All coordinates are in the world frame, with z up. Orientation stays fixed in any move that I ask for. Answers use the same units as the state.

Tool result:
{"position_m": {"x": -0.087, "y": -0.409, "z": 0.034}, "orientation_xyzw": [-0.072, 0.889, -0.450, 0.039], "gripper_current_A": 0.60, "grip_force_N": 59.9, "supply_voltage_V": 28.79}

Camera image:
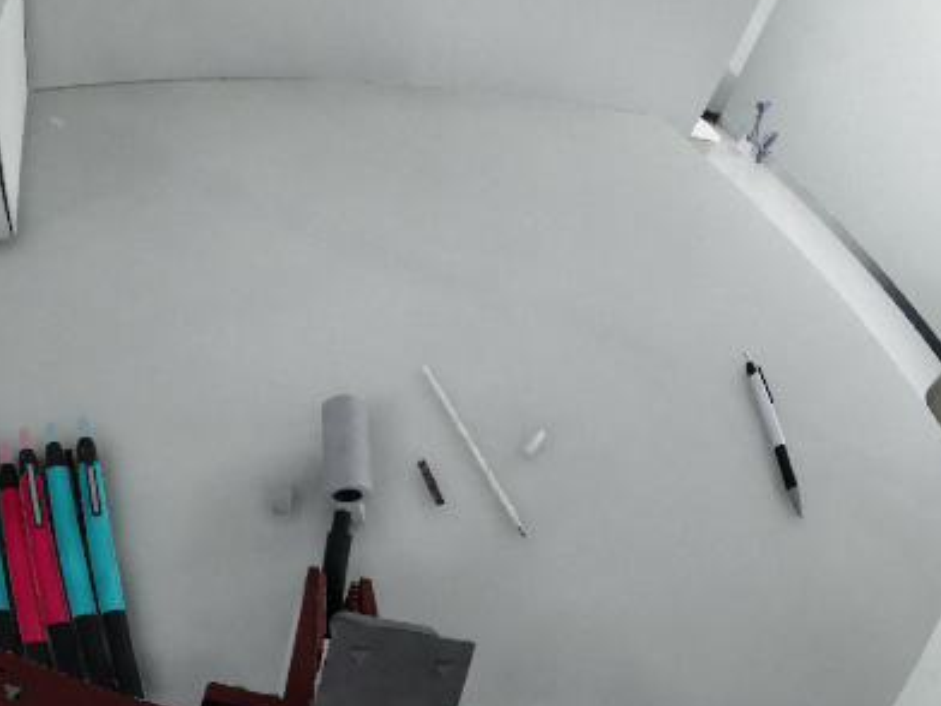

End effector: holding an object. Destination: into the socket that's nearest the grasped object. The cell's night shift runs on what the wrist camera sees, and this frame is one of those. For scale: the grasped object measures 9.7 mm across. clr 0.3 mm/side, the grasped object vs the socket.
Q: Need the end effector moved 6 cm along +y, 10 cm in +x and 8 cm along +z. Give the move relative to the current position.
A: {"x": 0.100, "y": 0.060, "z": 0.080}
